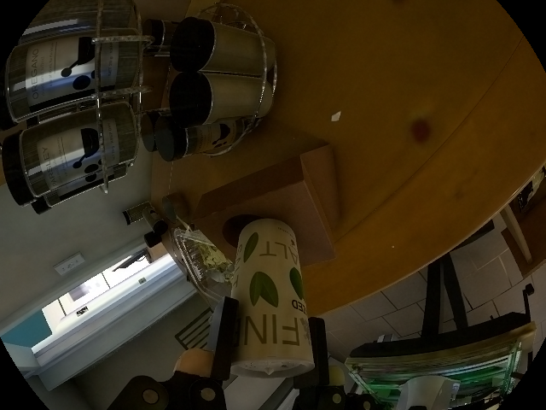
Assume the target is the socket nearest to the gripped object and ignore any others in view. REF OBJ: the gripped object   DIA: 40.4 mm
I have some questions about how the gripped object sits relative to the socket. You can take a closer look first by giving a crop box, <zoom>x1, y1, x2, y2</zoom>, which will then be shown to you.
<zoom>170, 130, 430, 390</zoom>
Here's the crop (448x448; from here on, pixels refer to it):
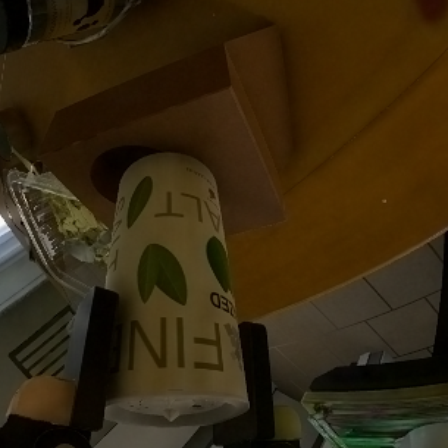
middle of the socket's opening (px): [138, 180]
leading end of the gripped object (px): [167, 189]
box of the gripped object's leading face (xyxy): [120, 150, 215, 221]
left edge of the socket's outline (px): [90, 175]
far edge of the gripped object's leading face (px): [163, 221]
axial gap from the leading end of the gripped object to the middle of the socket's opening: 3 mm
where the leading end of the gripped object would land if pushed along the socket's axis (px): [168, 183]
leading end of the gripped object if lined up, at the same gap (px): [137, 186]
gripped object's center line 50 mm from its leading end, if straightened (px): [161, 301]
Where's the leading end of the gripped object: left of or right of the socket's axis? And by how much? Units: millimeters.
right, 13 mm
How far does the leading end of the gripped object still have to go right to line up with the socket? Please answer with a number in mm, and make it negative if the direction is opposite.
-13
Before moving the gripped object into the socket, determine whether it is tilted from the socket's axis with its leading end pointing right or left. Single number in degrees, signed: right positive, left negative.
-2
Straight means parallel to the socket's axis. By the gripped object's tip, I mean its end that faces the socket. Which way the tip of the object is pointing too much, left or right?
It points too much to the left.
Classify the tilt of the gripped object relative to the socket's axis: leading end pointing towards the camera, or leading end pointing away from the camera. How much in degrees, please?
away, 9 degrees
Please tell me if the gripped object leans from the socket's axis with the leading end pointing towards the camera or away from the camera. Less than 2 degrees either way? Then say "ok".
away
